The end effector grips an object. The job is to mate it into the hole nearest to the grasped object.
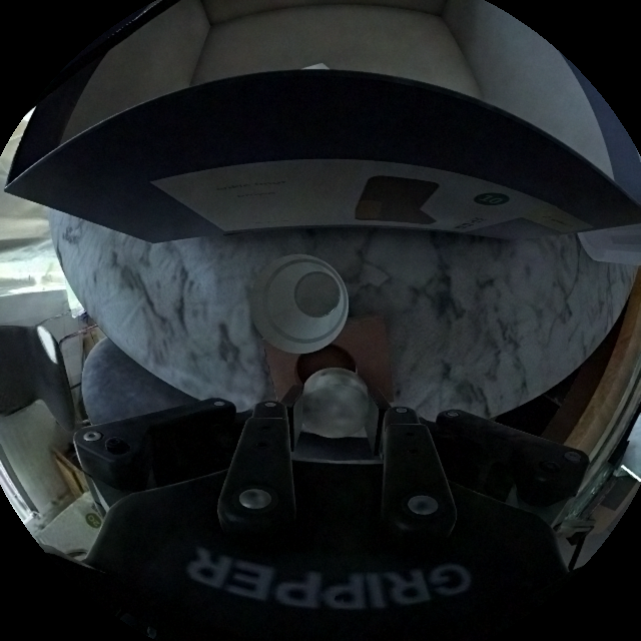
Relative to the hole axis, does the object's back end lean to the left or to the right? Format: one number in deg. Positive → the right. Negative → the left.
-0.1
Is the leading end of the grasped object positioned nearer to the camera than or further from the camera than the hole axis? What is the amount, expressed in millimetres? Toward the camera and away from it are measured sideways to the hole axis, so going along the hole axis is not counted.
8.3 mm further
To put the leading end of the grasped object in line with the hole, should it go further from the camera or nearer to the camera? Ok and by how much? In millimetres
8.3 mm nearer
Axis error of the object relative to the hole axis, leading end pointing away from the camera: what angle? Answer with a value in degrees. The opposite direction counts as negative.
-10.5
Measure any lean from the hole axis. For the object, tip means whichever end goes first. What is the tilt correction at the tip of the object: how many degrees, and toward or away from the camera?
10.5° away from the camera
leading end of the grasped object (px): (335, 395)
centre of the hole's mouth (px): (325, 373)
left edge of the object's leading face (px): (302, 392)
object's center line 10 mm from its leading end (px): (334, 406)
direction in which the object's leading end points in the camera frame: [0.08, -0.32, 0.94]
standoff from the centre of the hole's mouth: 11.6 mm
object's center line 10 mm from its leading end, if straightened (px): (334, 403)
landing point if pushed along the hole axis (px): (335, 387)
